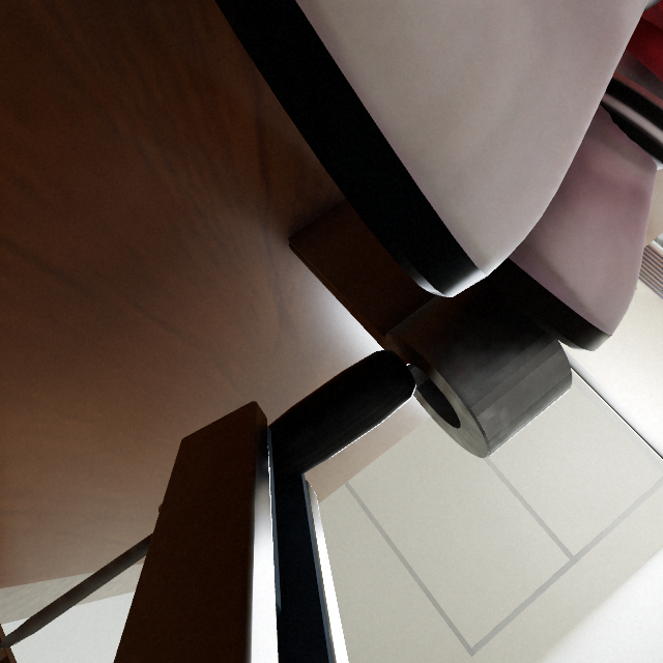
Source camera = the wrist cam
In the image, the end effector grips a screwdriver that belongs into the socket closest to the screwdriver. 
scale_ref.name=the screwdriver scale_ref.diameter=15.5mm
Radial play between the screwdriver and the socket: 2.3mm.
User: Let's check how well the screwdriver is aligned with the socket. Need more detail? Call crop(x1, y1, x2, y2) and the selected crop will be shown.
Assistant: crop(250, 240, 530, 520)
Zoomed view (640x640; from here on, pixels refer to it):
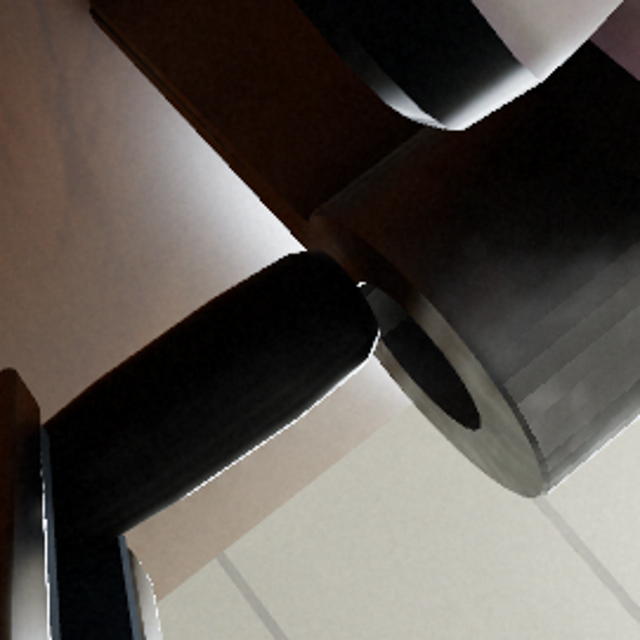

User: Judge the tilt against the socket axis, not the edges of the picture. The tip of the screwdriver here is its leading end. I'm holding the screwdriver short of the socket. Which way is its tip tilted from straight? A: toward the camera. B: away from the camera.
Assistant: B

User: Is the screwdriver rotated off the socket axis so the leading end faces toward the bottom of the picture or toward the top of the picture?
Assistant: down

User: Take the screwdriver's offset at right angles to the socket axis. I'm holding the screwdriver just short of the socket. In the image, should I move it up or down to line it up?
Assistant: down

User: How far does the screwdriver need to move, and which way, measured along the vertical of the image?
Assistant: 9.8 mm toward the bottom
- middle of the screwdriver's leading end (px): (355, 288)
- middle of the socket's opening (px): (417, 356)
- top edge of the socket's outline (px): (358, 283)
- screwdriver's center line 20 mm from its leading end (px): (204, 393)
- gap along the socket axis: 1.2 mm
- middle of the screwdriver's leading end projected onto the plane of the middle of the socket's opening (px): (364, 281)
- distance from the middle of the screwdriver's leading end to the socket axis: 10.1 mm
